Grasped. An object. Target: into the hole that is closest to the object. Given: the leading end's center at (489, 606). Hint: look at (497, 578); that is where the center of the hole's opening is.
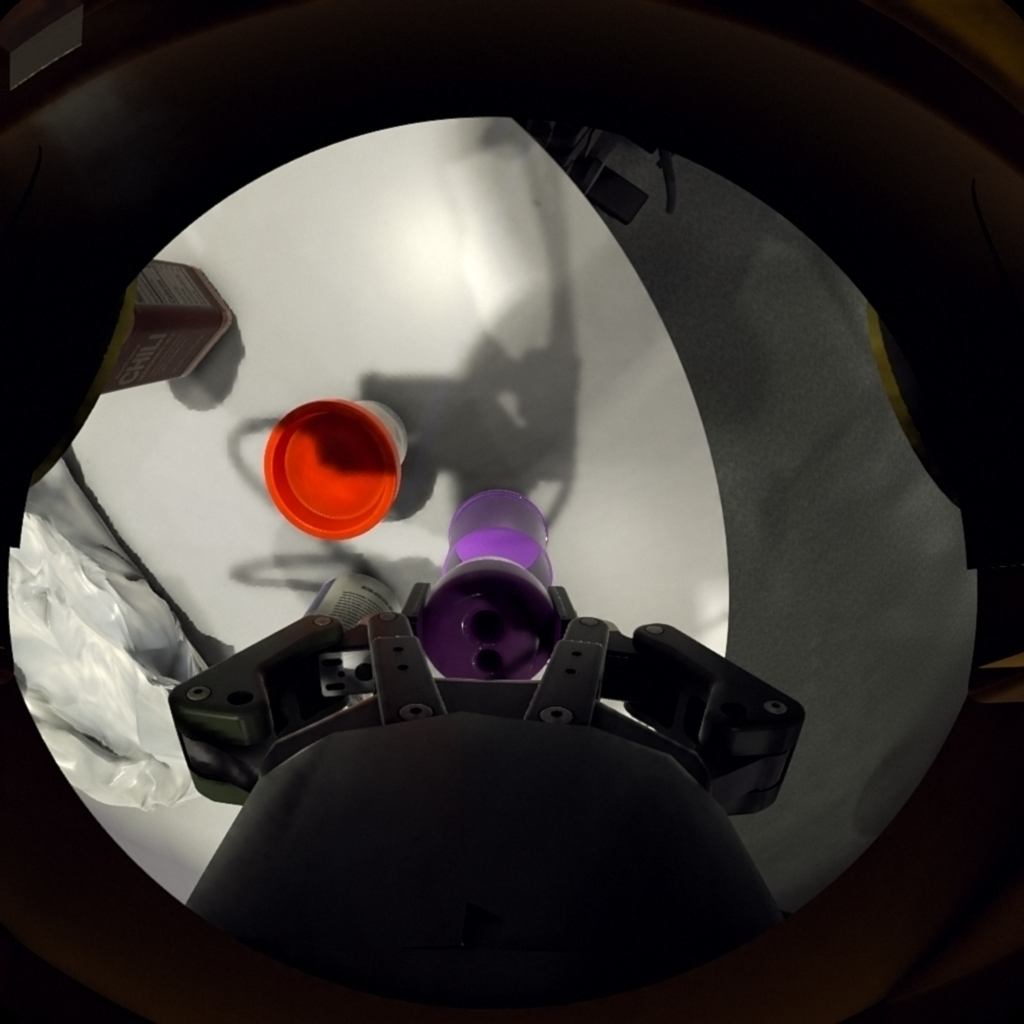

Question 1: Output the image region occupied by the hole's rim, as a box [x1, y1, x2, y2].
[445, 530, 549, 622]
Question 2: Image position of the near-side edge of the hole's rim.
(499, 529)
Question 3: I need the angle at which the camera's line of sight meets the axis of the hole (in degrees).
28
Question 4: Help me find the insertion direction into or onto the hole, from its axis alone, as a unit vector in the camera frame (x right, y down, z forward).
[-0.02, -0.34, 0.94]
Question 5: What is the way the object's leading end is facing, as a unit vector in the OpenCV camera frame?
[-0.03, -0.22, 0.97]
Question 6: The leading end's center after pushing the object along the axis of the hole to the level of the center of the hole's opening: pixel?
(490, 590)
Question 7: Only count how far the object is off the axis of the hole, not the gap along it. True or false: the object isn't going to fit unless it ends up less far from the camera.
True
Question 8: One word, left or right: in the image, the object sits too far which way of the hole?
left
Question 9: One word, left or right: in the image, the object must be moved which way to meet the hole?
right
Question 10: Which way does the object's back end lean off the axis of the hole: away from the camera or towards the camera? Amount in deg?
7 deg towards
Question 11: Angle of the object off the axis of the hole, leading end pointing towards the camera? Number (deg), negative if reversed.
-7
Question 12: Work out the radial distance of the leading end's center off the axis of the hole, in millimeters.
6
